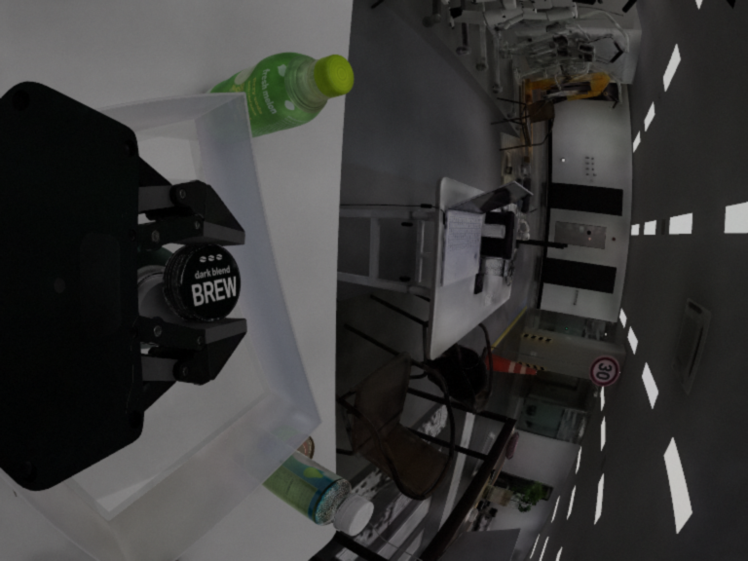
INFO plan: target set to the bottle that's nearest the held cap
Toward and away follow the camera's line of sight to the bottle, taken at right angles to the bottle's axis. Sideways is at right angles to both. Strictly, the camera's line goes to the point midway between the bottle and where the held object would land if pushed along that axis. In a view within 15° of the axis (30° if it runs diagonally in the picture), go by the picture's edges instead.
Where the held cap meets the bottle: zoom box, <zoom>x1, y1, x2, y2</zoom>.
<zoom>60, 170, 300, 410</zoom>
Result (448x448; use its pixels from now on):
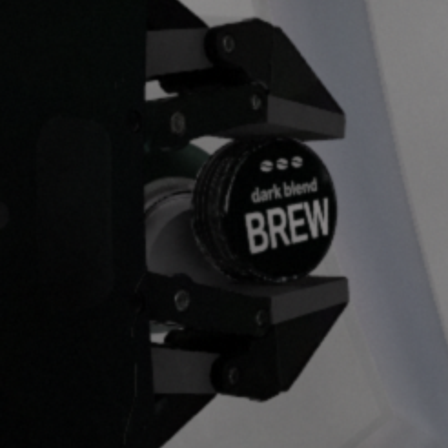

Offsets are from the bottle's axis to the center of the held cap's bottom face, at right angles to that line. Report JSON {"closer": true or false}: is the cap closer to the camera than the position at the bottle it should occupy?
{"closer": false}

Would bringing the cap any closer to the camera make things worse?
No

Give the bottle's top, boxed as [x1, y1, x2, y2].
[148, 206, 255, 325]

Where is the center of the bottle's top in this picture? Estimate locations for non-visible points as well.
[203, 267]

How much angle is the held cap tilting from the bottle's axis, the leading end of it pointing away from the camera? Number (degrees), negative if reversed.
-1.8

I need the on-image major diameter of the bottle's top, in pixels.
121

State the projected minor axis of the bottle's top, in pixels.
105

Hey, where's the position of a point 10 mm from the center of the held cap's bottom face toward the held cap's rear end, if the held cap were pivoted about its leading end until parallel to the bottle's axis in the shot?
[264, 216]

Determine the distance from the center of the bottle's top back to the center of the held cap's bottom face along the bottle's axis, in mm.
7.6

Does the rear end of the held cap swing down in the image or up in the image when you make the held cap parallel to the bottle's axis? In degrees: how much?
11.3° down

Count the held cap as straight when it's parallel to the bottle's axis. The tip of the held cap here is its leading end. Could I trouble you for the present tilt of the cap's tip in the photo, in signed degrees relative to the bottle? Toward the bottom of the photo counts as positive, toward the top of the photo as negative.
+11.3°

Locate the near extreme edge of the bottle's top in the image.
[152, 243]

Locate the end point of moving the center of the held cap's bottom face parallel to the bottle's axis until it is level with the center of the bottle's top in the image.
[237, 206]

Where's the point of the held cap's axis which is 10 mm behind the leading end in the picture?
[268, 209]

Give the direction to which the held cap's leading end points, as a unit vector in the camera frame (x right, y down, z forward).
[-0.89, 0.02, 0.46]

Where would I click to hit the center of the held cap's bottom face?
[248, 210]
